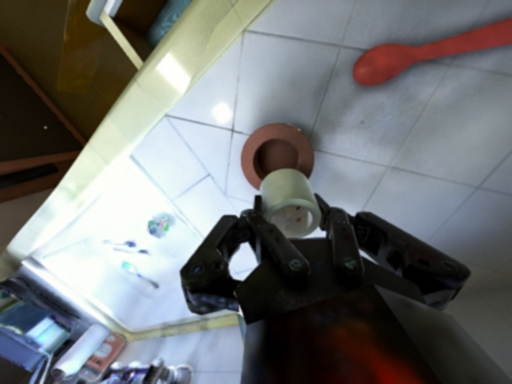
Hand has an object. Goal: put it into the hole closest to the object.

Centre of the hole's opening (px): (275, 163)
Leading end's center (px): (284, 190)
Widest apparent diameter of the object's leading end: 50 px
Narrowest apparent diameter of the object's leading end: 38 px
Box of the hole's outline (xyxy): [252, 138, 299, 185]
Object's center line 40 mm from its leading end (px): (289, 215)
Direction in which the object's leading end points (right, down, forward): [0.01, -0.62, 0.79]
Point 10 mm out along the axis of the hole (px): (275, 165)
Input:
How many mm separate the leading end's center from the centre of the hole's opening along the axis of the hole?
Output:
Can't tell exactly from nearly end-on: about 16 to 36 mm. A look from the side would help.
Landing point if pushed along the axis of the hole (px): (284, 183)
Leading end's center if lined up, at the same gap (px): (274, 168)
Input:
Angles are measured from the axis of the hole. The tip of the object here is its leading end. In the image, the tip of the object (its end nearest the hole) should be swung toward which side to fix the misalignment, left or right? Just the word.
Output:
right
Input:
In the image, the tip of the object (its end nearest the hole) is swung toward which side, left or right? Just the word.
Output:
left
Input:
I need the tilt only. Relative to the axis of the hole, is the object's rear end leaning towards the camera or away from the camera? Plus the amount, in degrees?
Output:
Away, 12°
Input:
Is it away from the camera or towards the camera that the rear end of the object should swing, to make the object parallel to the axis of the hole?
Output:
Towards
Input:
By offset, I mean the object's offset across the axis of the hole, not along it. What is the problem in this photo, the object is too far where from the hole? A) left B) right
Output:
B
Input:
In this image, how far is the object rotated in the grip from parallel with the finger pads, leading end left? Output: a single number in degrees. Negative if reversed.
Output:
0
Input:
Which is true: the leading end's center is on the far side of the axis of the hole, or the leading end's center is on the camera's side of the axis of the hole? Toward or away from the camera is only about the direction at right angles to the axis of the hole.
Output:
Far side
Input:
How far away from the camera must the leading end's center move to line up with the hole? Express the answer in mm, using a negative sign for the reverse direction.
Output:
-24.1
